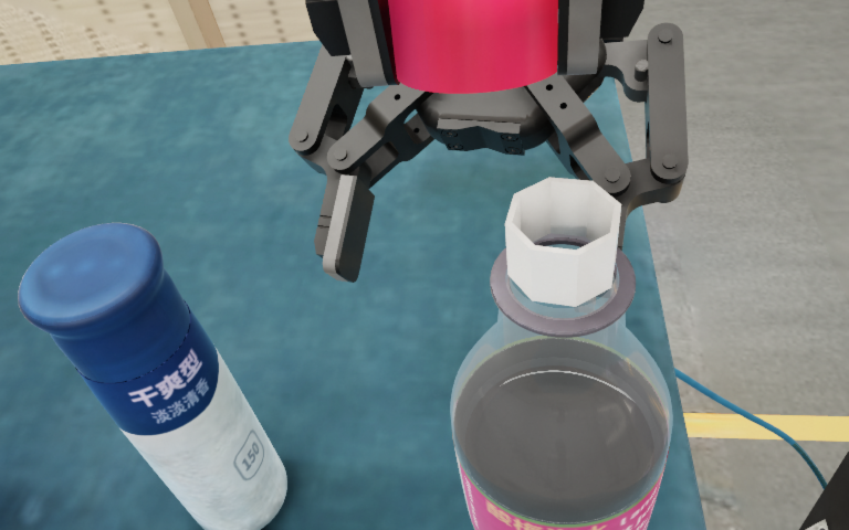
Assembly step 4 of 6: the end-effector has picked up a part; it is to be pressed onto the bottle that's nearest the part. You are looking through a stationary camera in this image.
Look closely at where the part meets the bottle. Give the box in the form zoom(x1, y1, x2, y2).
zoom(270, 0, 750, 480)
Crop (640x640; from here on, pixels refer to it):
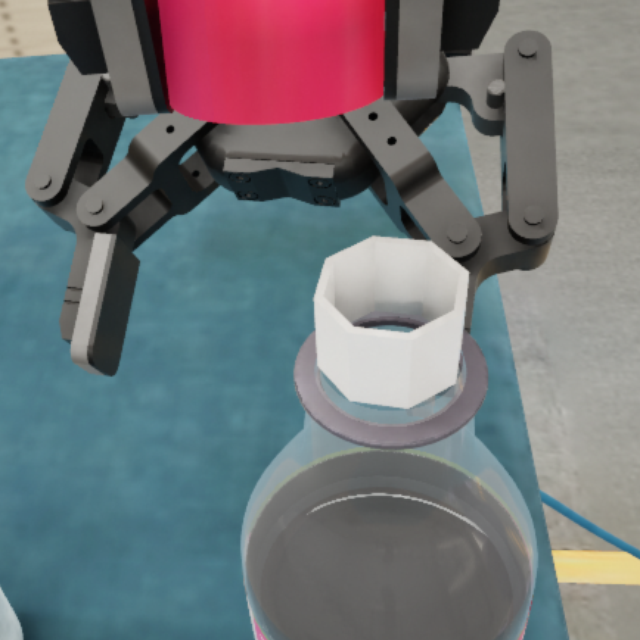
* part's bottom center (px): [277, 90]
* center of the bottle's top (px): [391, 285]
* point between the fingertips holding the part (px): [275, 30]
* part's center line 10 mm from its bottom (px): [273, 14]
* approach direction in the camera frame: [0.12, 0.68, 0.72]
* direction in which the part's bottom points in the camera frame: [0.09, 0.85, 0.51]
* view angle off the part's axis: 74°
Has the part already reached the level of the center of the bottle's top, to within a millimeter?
no
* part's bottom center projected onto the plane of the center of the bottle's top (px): [291, 271]
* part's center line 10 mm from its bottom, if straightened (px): [271, 21]
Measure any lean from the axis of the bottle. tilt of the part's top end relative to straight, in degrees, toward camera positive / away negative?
-15°
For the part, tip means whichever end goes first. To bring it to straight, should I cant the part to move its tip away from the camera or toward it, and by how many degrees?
Tip away from the camera, 15°
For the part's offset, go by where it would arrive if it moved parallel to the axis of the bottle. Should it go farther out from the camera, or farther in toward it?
Farther in toward the camera, 4.2 mm.
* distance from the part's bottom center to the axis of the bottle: 16.3 mm
